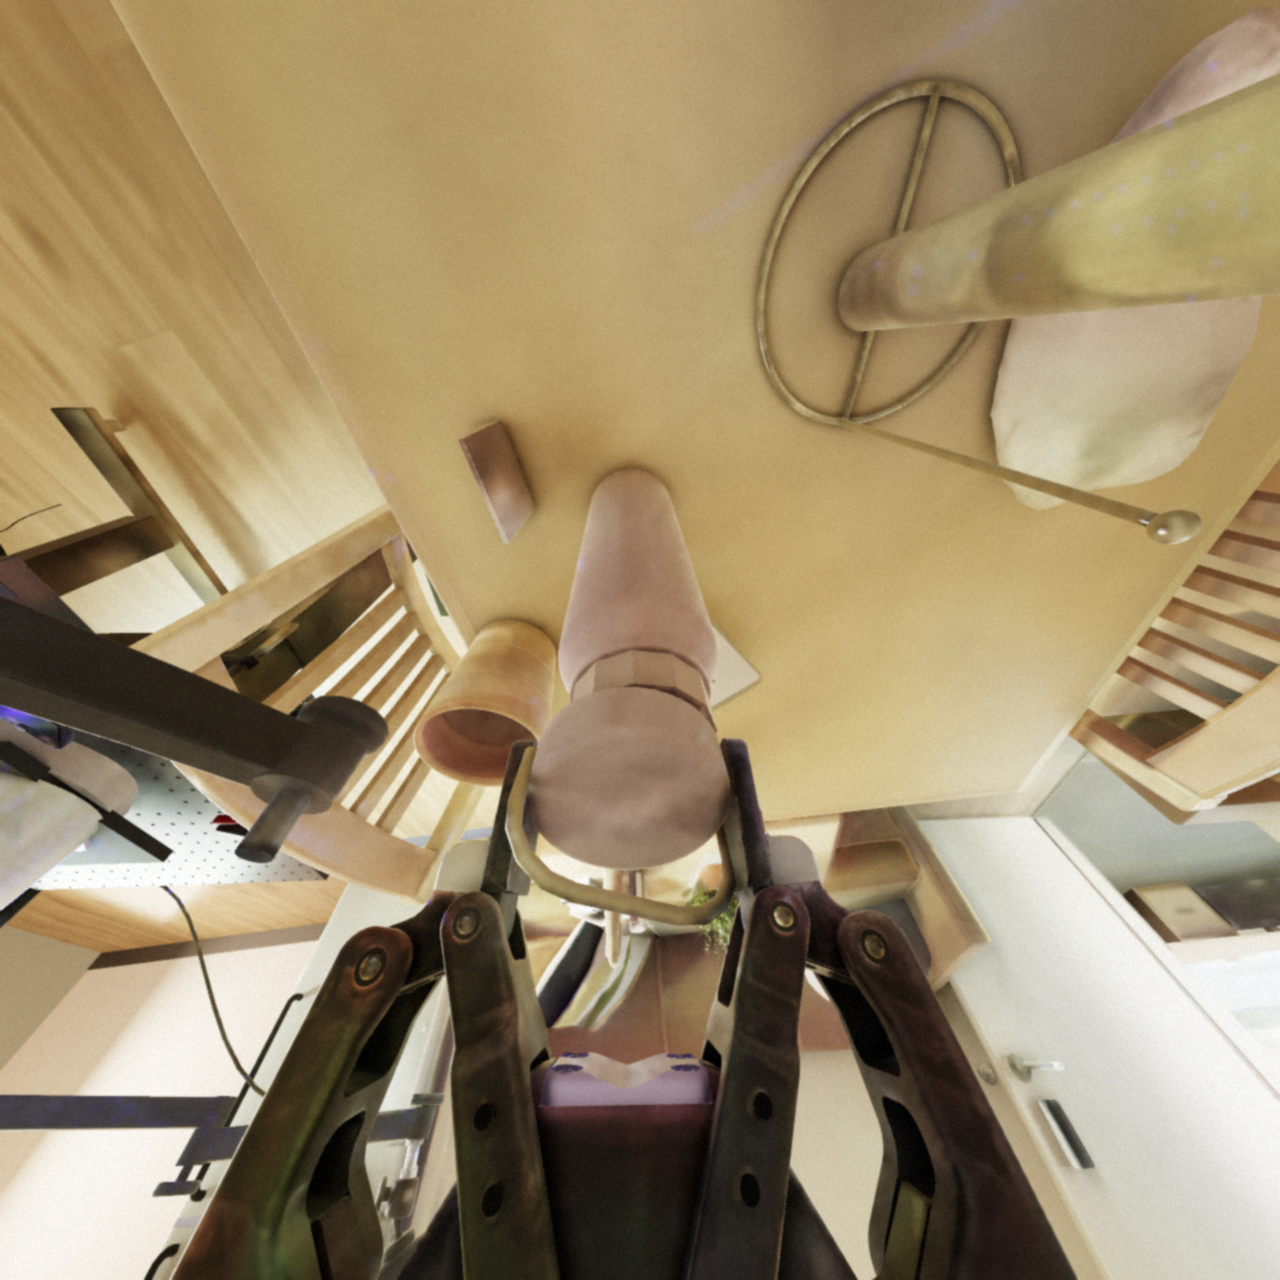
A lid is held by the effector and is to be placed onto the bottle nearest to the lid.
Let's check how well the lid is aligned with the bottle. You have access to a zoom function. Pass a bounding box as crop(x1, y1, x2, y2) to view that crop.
crop(390, 570, 850, 1030)
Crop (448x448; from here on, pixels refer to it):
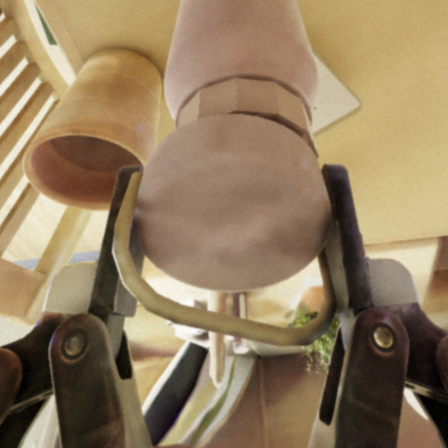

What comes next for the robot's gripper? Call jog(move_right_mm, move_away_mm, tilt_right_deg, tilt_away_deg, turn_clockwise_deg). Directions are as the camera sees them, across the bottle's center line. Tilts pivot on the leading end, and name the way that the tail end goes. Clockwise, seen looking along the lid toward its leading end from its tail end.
jog(4.6, 2.9, 1, 9, 0)

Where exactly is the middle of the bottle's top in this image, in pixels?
(245, 163)

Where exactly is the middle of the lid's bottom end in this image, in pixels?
(232, 186)

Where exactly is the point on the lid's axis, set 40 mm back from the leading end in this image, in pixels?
(231, 309)

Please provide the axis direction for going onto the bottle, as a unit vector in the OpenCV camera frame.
[-0.03, -0.60, 0.80]

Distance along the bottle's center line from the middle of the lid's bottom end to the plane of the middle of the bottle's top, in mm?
11.5 mm

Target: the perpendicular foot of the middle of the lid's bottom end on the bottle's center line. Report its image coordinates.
(246, 190)

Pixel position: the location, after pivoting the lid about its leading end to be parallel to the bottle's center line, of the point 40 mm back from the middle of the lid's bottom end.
(234, 321)

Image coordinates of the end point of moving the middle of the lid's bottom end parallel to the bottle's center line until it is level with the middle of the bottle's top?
(232, 159)
